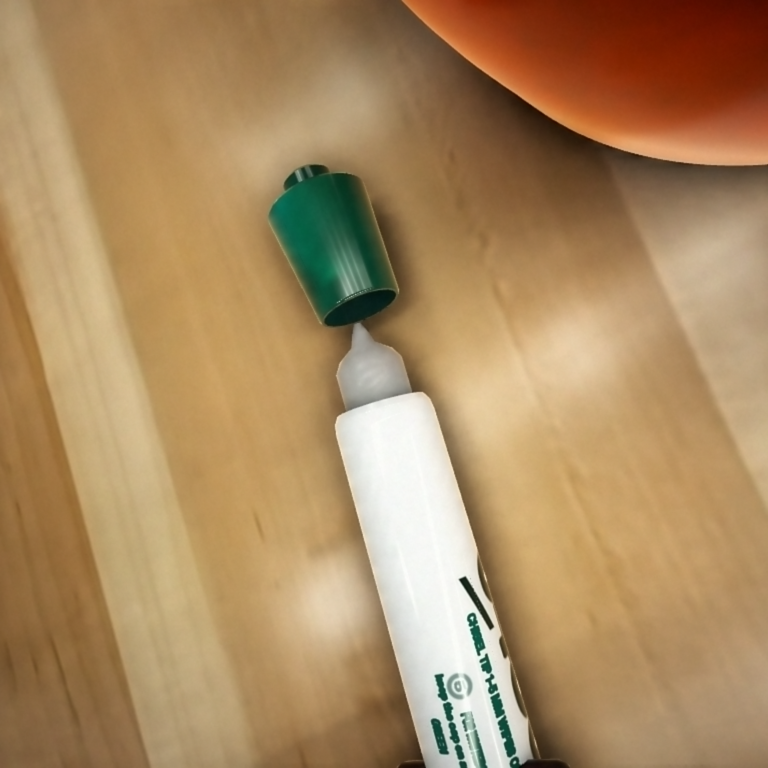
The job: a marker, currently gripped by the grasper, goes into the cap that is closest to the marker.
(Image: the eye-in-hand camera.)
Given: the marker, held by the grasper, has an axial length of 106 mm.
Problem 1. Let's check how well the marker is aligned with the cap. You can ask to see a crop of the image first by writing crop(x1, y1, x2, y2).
crop(240, 290, 570, 620)
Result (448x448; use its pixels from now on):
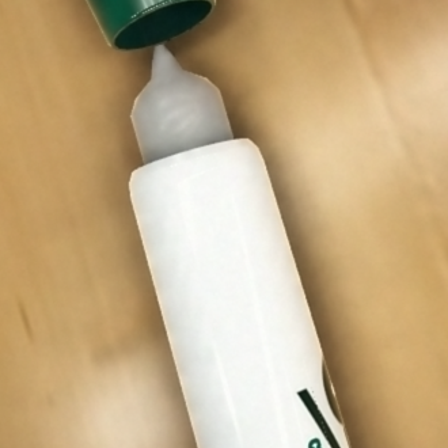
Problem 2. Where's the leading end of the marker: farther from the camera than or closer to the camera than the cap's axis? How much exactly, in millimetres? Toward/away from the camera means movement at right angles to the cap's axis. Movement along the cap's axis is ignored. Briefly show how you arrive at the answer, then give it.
Leading end at (159, 46), cap at (163, 25)
Gap along the axis ≈ 3.0 mm
Pushed straight in, it lands at (150, 25)
Its miss has a component of 5.1 px closer to the camera
Scale that way ≈ 2.36 px/mm
Offset = 5.1 / 2.36 = 2.2 mm
So: closer, 2.2 mm
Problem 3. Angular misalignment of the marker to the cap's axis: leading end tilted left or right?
right
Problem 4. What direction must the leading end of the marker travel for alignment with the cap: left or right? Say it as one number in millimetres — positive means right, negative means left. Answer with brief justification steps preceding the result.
Leading end at (159, 46), cap at (163, 25)
Gap along the axis ≈ 3.0 mm
Pushed straight in, it lands at (150, 25)
Its miss has a component of 12.1 px left
Scale that way ≈ 7.63 px/mm
Offset = 12.1 / 7.63 = 1.6 mm
So: 1.6
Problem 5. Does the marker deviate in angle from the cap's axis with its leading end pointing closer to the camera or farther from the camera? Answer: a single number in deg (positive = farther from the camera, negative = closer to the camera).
-2
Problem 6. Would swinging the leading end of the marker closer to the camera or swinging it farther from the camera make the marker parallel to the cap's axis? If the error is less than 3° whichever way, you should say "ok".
ok
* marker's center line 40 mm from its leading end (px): (247, 352)
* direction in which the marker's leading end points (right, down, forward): [-0.28, -0.95, 0.14]
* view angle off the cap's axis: 72°
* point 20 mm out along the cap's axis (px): (221, 163)
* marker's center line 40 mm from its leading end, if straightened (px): (282, 341)
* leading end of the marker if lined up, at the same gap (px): (172, 45)
